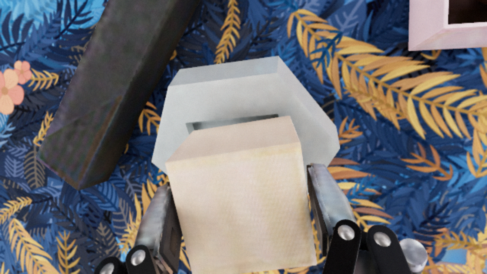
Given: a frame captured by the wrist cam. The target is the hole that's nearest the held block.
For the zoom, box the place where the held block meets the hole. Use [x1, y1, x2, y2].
[150, 34, 390, 274]
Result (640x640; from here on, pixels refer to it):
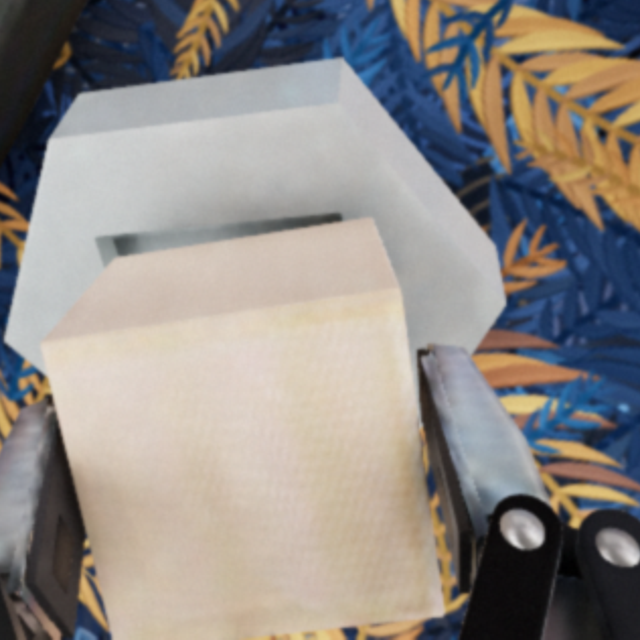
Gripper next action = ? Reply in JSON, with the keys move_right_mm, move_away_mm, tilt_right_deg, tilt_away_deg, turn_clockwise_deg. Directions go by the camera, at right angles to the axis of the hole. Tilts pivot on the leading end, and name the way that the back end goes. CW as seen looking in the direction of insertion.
{"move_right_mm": -7.4, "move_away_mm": 7.6, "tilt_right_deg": 0, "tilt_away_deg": 22, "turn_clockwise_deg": 1}
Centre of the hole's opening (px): (239, 325)
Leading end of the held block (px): (263, 361)
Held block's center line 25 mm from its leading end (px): (257, 405)
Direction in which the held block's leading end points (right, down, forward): [0.06, -0.26, 0.96]
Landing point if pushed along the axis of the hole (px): (272, 308)
